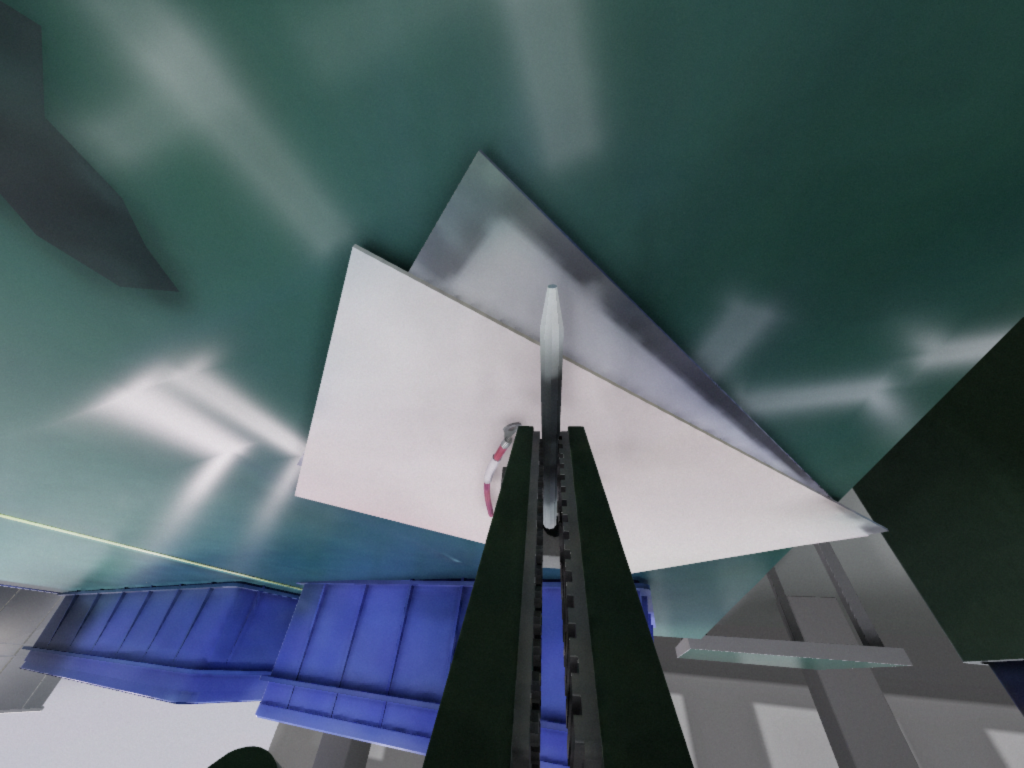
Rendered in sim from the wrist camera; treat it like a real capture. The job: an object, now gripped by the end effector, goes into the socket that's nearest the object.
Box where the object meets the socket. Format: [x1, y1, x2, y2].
[470, 470, 600, 600]
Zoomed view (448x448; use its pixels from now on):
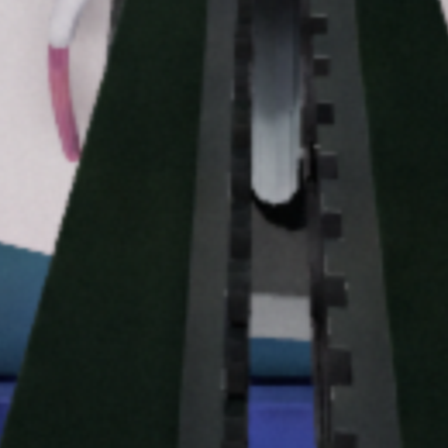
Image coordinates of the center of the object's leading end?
(274, 185)
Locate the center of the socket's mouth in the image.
(292, 187)
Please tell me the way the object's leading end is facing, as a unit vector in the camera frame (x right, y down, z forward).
[0.07, 0.76, 0.65]
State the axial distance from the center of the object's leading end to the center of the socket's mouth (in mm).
20.6
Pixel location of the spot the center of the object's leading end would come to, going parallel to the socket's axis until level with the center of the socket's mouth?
(271, 236)
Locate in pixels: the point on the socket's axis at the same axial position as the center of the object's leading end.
(297, 131)
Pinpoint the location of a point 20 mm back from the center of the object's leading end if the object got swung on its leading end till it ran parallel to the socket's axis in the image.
(278, 122)
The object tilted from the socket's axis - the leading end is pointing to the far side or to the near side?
Near side
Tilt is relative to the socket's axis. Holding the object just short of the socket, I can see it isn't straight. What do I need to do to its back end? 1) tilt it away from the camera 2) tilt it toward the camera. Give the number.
2
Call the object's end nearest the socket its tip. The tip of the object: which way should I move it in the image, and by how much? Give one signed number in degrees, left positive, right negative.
1.5°
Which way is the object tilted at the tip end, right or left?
Right
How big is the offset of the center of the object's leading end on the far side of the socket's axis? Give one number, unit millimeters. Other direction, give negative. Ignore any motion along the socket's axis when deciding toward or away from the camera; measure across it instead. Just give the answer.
-6.7
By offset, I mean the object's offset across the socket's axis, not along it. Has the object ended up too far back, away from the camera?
No
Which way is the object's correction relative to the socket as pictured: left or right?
Right
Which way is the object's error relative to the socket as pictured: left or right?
Left
